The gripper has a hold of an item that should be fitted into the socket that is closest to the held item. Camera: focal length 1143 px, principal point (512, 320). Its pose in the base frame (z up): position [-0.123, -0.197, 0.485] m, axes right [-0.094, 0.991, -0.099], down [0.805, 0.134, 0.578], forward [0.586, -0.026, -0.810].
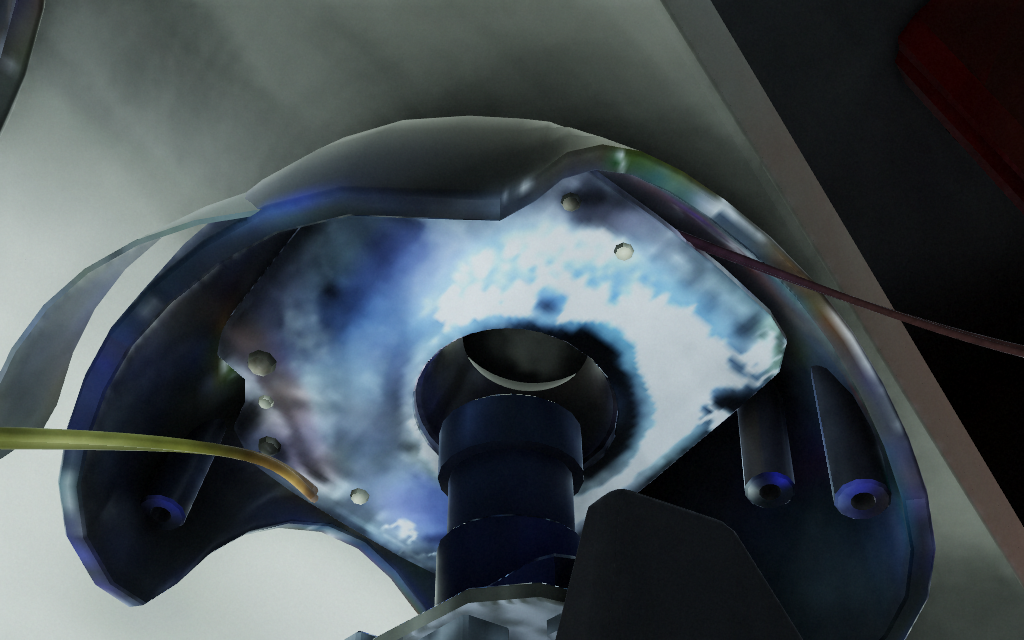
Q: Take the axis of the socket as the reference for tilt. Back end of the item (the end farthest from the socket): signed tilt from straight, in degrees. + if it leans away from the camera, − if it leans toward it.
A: 15°
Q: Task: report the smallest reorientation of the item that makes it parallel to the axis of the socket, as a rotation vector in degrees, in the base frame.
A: [7, -15, 0]
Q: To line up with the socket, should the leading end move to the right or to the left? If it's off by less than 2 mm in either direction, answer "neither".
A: neither
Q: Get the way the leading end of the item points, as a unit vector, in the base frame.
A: [-0.26, -0.13, -0.96]
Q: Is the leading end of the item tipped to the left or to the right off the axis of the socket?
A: left
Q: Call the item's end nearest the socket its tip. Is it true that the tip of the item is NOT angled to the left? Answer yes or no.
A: no
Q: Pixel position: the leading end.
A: (510, 431)
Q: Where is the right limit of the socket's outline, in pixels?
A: (616, 427)
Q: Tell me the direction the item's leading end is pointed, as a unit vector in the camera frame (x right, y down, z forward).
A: [-0.01, -0.78, 0.63]
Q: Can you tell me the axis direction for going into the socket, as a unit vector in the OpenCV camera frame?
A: [0.10, -0.58, 0.81]
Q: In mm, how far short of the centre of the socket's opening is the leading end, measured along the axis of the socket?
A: 3.3 mm
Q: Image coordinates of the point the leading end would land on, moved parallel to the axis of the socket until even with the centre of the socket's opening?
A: (513, 412)
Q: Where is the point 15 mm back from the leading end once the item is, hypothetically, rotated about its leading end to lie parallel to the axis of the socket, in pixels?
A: (496, 526)
